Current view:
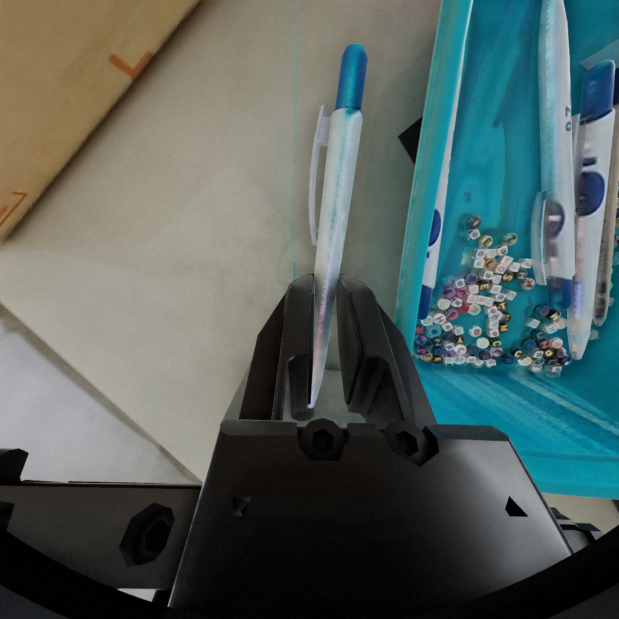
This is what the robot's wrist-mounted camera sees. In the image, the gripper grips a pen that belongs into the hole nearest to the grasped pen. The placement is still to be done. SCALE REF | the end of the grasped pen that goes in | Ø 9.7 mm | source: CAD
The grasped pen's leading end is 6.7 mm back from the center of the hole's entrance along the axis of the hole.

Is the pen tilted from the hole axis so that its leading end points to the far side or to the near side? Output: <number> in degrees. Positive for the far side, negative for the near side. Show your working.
Leading end at (309, 406)
50 mm back along its center line: (321, 313)
If it were straight, that would be at (323, 314)
The difference has a component of 0.2 px to the far side
At about 0.72 px/mm, that's 0.2 / 0.72 = 0.3 mm
Its rear end leans asin(0.3 / 50) = 0° that way
=> 0
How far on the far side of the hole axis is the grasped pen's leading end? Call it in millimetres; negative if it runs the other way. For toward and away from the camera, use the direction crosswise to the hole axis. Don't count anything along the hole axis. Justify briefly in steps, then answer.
Leading end at (309, 406), hole at (300, 410)
Gap along the axis ≈ 6.7 mm
Pushed straight in, it lands at (308, 417)
Its miss has a component of 5.3 px to the near side
Scale that way ≈ 1.37 px/mm
Offset = 5.3 / 1.37 = 3.9 mm
=> -3.9
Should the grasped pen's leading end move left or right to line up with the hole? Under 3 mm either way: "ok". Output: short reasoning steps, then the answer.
Leading end at (309, 406), hole at (300, 410)
Gap along the axis ≈ 6.7 mm
Pushed straight in, it lands at (308, 417)
Its miss has a component of 8.2 px right
Scale that way ≈ 1.91 px/mm
Offset = 8.2 / 1.91 = 4.3 mm
=> left
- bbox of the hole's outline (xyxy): [287, 401, 314, 421]
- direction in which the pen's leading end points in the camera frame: [-0.10, 0.95, 0.30]
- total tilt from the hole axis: 1°
